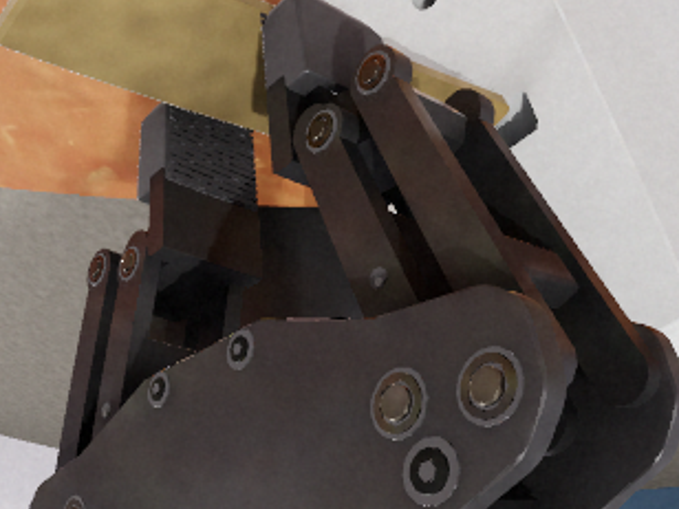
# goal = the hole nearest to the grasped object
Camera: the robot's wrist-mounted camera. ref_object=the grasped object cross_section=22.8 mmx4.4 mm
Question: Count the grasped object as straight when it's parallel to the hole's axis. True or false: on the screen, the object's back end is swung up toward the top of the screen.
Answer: True
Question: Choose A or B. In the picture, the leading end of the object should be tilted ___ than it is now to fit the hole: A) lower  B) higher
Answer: B
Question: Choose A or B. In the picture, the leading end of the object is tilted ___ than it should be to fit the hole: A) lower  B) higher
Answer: A
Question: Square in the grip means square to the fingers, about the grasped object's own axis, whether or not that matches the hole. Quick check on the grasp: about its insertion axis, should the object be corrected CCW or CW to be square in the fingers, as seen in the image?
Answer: CW
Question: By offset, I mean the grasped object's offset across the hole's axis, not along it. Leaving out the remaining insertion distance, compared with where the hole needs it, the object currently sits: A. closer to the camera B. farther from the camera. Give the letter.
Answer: B
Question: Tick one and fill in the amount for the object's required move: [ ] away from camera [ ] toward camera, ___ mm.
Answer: Toward camera, 1.8 mm
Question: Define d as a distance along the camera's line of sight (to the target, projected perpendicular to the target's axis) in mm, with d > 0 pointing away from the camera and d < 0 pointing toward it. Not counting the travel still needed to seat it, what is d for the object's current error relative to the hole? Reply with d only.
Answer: 1.8
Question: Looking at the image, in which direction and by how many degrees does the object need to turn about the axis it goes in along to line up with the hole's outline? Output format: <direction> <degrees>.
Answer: clockwise 11
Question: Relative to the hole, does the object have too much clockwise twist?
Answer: No.
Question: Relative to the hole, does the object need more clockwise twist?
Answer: Yes.
